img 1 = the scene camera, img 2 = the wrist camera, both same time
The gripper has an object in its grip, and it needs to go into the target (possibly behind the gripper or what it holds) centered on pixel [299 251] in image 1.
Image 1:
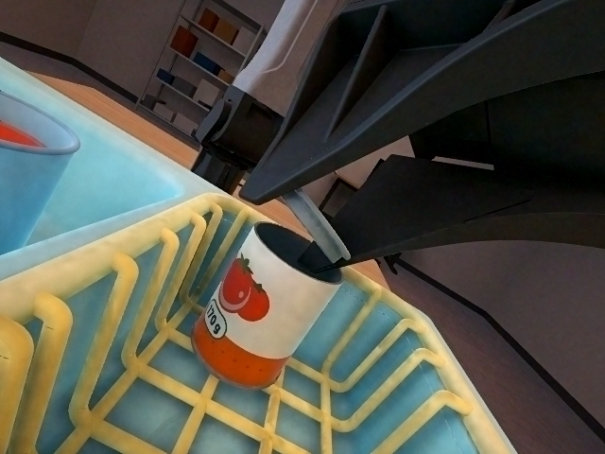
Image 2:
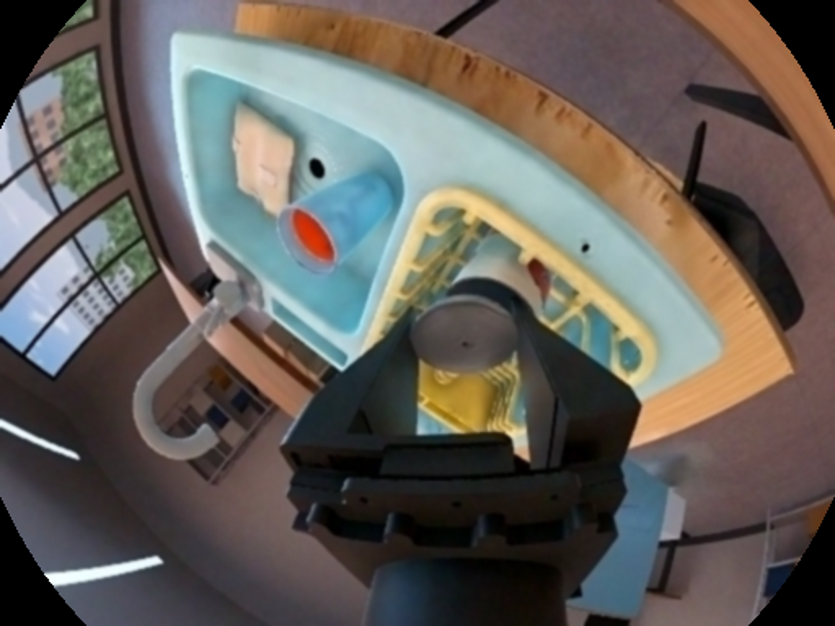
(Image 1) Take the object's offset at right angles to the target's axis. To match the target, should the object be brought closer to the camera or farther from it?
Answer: Farther

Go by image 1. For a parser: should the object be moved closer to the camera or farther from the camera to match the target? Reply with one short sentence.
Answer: It should be moved farther from the camera.

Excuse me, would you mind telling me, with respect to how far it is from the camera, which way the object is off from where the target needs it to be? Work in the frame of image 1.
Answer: Too near the camera

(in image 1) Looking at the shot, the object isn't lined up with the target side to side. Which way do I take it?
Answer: Right

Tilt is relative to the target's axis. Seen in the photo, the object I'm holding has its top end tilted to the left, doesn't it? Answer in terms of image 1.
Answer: No

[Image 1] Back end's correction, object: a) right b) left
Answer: b

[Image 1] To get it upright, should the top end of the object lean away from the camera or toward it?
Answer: toward

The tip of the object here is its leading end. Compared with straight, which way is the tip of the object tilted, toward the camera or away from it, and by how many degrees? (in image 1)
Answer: Toward the camera, 13.7°
